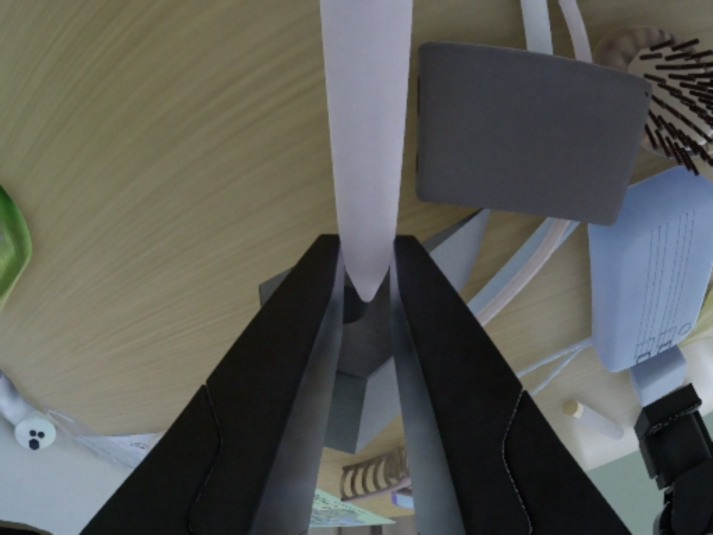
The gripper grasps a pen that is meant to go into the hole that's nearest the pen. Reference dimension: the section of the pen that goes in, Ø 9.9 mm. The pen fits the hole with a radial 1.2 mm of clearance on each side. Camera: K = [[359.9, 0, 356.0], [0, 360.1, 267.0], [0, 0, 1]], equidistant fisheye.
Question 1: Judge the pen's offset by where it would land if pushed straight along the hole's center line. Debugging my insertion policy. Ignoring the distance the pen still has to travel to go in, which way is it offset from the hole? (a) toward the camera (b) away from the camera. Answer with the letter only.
b
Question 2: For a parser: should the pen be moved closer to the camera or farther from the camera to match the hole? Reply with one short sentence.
It should be moved closer to the camera.
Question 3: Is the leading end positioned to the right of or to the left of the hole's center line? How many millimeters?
6 mm right
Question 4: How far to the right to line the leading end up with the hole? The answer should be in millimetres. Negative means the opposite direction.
-6
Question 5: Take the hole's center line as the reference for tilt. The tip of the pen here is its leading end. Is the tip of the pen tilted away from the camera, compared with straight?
Yes
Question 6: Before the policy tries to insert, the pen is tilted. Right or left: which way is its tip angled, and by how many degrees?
Right, 4 degrees
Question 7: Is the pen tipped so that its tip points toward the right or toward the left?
Its tip points toward the right.
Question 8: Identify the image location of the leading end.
(366, 296)
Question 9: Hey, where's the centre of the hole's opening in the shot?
(340, 303)
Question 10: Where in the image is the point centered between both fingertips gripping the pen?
(373, 244)
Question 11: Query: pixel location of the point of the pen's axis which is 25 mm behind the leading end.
(367, 219)
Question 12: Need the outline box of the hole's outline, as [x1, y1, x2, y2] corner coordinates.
[313, 285, 367, 323]
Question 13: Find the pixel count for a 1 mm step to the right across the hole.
4.4
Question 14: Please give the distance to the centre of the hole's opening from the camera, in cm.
8.2 cm
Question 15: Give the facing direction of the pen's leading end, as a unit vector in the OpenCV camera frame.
[0.02, 0.58, 0.81]
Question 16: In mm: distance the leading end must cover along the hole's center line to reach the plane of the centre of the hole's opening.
2 mm
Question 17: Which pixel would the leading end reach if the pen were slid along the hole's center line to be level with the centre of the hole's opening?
(366, 303)
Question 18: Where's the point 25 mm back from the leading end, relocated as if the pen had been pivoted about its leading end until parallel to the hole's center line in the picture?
(377, 196)
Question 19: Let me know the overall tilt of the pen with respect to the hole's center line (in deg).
16
